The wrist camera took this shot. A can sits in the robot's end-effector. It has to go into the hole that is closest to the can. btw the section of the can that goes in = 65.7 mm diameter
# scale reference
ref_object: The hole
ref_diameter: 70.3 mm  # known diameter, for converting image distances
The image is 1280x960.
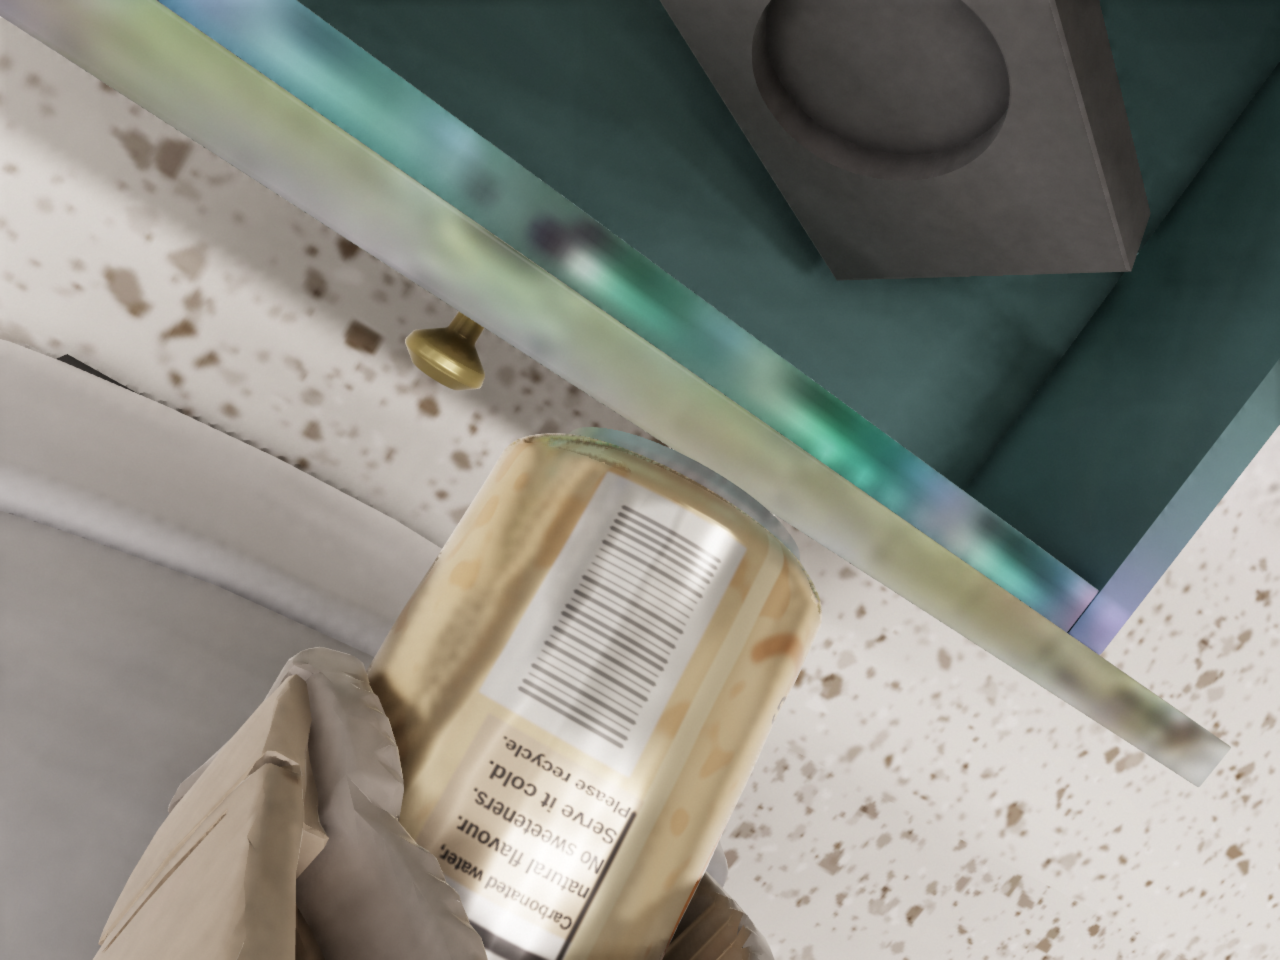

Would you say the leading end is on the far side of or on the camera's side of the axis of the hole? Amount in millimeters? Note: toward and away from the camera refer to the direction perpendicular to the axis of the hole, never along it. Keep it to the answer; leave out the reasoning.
Camera's side, 33.1 mm
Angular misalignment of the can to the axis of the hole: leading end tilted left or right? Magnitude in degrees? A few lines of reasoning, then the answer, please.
Leading end at (681, 500)
50 mm back along its center line: (547, 743)
If it were straight, that would be at (562, 751)
The difference has a component of 17.4 px left
At about 5.8 px/mm, that's 17.4 / 5.8 = 3.0 mm
Its back end leans asin(3.0 / 50) = 3° that way, so its leading end points right
Final answer: Right, 3°
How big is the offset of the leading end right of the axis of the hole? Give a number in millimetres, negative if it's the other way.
0.9
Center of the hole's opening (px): (873, 85)
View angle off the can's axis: 73°
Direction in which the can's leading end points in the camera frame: [0.48, -0.83, 0.28]
